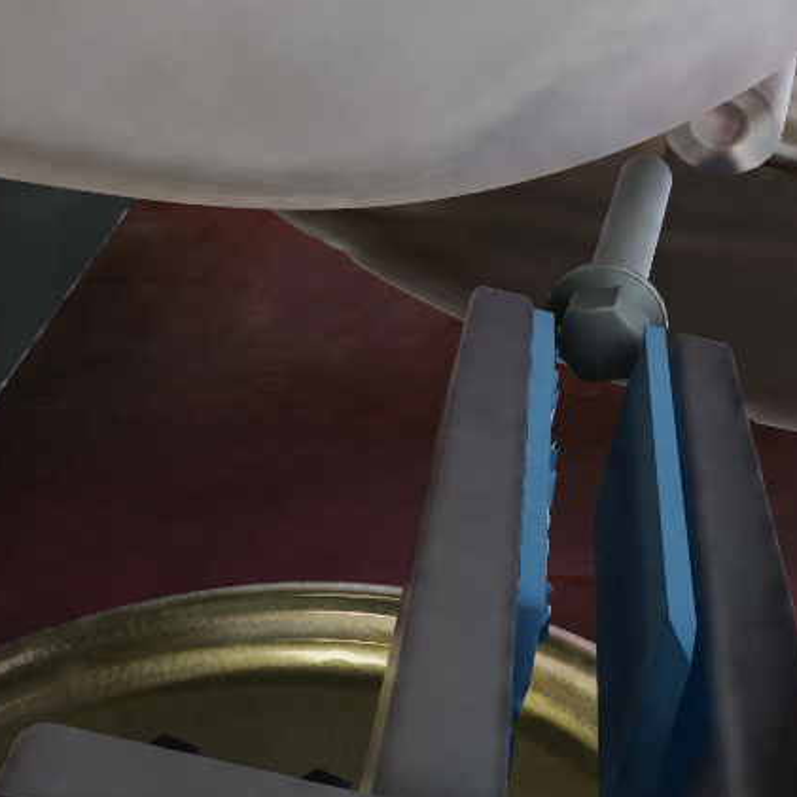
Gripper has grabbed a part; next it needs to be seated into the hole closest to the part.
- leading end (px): (646, 175)
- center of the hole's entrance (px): (720, 125)
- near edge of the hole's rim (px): (725, 104)
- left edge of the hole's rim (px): (694, 119)
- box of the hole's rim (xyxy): [694, 103, 746, 147]
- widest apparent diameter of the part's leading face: 52 px
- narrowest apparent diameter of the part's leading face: 46 px
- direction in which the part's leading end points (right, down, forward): [0.18, -0.35, 0.92]
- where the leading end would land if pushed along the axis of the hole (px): (667, 99)

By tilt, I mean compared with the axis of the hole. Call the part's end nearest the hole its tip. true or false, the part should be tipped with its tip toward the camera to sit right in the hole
true

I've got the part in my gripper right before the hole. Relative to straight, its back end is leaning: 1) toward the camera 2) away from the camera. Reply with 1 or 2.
1

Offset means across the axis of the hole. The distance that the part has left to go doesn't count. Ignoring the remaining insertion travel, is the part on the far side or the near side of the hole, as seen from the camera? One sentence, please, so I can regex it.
It is on the near side.

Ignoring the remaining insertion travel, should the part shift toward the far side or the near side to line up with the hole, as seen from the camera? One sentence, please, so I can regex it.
It should shift toward the far side.
